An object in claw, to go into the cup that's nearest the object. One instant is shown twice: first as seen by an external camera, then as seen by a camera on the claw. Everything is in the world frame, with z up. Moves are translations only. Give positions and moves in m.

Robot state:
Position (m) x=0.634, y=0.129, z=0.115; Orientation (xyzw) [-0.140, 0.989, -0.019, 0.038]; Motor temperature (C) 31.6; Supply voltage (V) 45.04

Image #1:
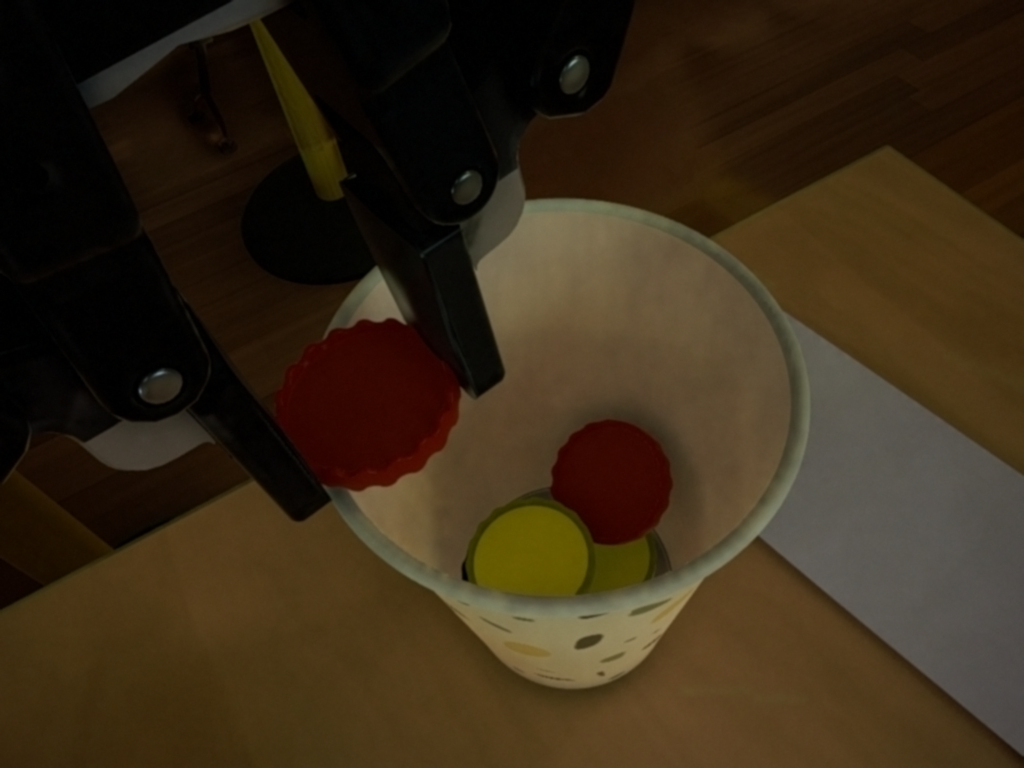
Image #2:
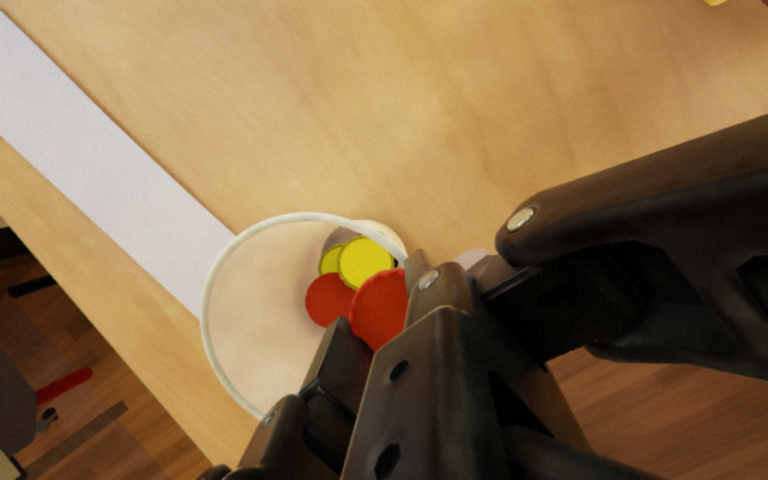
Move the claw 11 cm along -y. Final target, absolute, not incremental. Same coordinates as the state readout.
x=0.634, y=0.019, z=0.115
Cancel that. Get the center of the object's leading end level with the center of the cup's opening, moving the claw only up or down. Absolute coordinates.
x=0.634, y=0.129, z=0.114
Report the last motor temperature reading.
31.6 C
